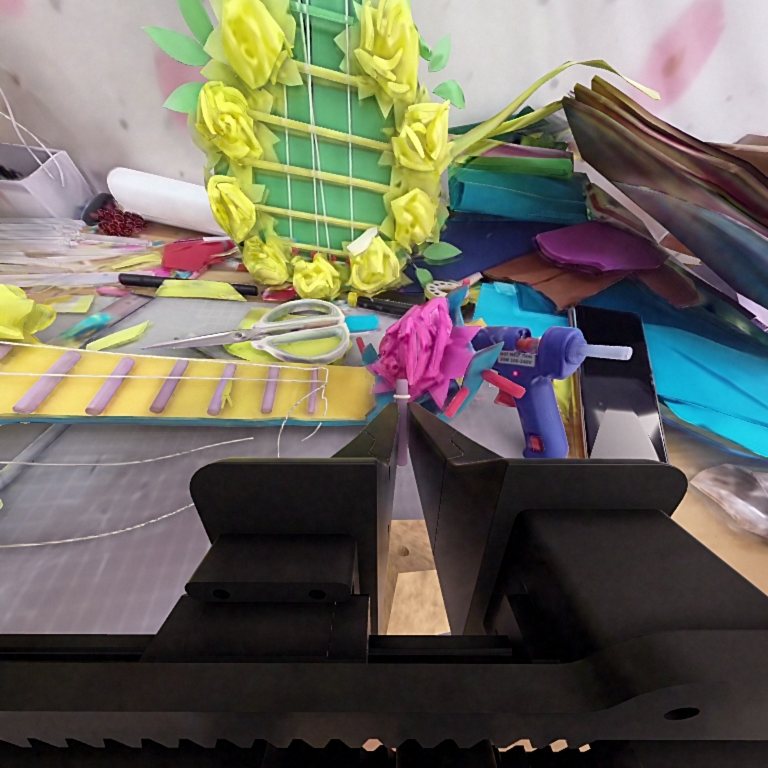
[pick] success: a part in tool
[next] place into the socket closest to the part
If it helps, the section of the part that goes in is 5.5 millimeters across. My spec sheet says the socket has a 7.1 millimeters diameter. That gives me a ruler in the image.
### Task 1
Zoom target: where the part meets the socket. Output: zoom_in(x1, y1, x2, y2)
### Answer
zoom_in(250, 360, 470, 580)
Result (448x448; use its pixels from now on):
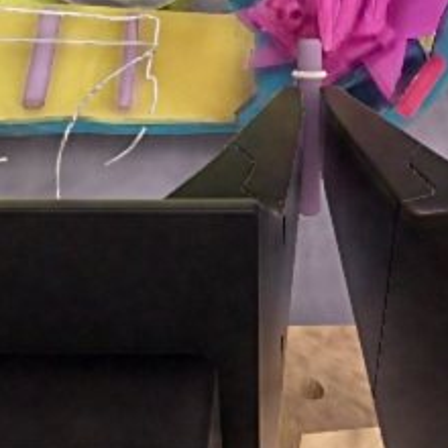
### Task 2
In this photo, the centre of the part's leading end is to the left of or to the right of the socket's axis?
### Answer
left
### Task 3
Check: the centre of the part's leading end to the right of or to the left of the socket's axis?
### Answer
left
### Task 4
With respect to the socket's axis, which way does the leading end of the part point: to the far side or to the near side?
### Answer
far side
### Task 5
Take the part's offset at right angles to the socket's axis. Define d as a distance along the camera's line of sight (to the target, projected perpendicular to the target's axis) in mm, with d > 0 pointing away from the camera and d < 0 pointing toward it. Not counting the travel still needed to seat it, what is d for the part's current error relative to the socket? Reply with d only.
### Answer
4.8
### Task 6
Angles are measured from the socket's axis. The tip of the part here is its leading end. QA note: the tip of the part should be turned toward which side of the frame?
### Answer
Left
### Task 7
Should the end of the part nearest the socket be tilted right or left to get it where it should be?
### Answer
left
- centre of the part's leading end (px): (308, 213)
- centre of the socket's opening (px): (308, 387)
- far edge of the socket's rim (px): (309, 377)
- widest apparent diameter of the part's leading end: 24 px
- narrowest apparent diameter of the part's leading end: 9 px
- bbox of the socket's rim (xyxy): [291, 376, 324, 400]
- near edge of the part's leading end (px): (307, 217)
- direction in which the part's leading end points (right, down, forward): [0.00, 1.00, 0.02]
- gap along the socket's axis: 34.8 mm
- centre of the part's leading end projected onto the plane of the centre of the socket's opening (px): (279, 364)
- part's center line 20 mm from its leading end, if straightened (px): (325, 127)
